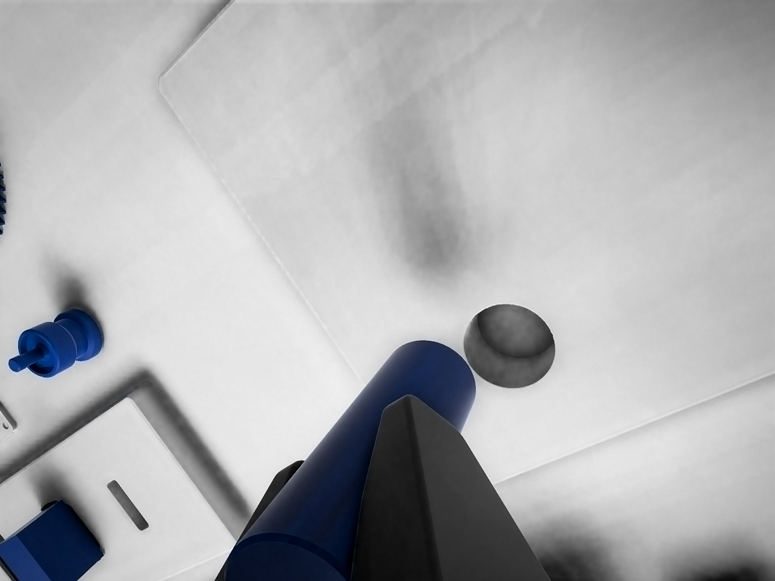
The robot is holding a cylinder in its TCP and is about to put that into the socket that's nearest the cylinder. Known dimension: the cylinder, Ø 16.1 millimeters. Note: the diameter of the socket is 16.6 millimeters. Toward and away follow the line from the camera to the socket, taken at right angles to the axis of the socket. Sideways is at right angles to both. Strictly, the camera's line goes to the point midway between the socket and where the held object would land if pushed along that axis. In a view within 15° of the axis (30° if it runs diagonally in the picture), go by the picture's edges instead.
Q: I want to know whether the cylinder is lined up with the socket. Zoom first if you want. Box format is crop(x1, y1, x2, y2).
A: crop(190, 181, 590, 581)
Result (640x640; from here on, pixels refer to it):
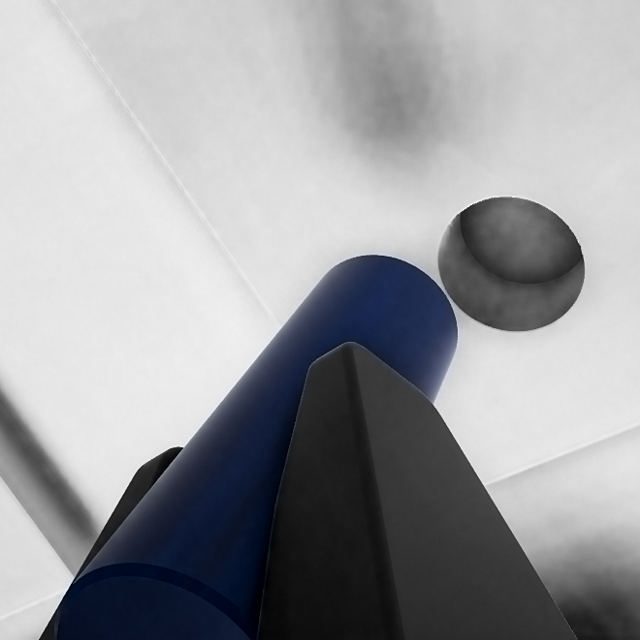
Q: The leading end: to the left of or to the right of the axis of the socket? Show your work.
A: Leading end at (383, 324), socket at (509, 265)
Gap along the axis ≈ 15.9 mm
Pushed straight in, it lands at (417, 265)
Its miss has a component of 83.0 px to the left
Scale that way ≈ 8.56 px/mm
Offset = 83.0 / 8.56 = 9.7 mm
=> Left
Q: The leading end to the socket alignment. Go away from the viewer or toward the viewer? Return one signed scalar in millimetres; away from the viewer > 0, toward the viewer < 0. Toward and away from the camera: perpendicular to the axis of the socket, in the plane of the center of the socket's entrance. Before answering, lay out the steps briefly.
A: Leading end at (383, 324), socket at (509, 265)
Gap along the axis ≈ 15.9 mm
Pushed straight in, it lands at (417, 265)
Its miss has a component of 39.8 px away from the viewer
Scale that way ≈ 7.59 px/mm
Offset = 39.8 / 7.59 = 5.2 mm
=> -5.2
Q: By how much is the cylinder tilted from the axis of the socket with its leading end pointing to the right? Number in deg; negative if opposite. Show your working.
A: Leading end at (383, 324)
30 mm back along its center line: (281, 491)
If it were straight, that would be at (283, 494)
The difference has a component of 2.7 px to the left
At about 12.86 px/mm, that's 2.7 / 12.86 = 0.2 mm
Its tail end leans asin(0.2 / 30) = 0° that way
=> 0
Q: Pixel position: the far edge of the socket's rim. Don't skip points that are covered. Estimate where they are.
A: (480, 322)
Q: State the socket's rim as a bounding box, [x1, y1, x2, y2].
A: [438, 197, 583, 331]
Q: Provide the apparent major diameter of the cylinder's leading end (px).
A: 154 px
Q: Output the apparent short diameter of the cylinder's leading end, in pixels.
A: 131 px
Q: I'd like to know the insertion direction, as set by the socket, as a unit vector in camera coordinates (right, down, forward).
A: [0.32, -0.31, 0.90]
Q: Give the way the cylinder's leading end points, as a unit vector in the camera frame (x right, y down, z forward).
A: [0.33, -0.30, 0.90]
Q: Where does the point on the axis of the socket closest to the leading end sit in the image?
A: (487, 326)
